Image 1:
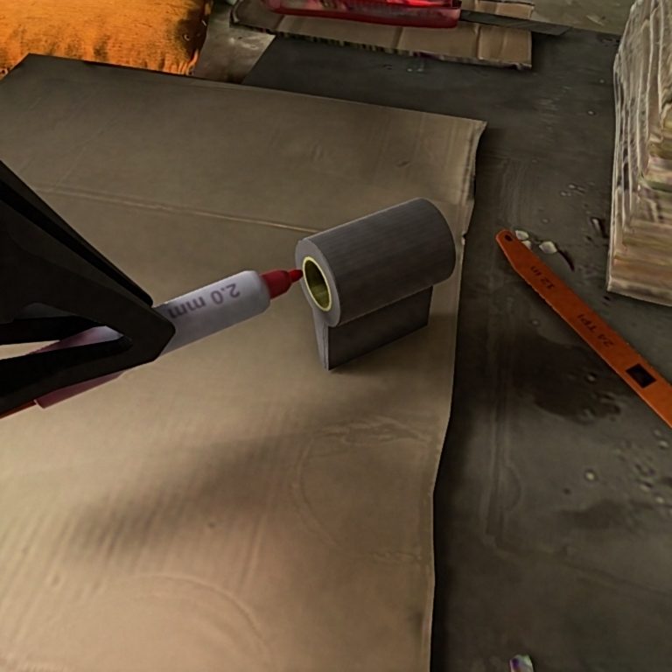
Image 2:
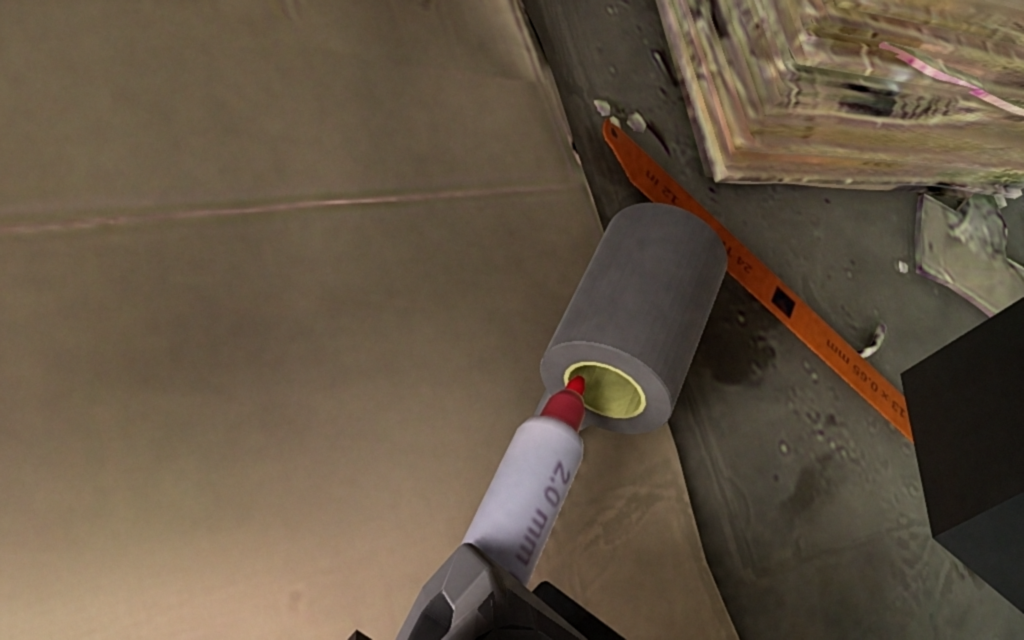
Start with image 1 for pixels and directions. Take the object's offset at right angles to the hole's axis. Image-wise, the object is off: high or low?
High

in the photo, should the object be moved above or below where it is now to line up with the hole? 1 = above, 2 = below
2

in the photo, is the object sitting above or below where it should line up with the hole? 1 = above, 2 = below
1

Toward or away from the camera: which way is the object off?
Away from the camera

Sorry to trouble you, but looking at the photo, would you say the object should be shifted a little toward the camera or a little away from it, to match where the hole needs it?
toward
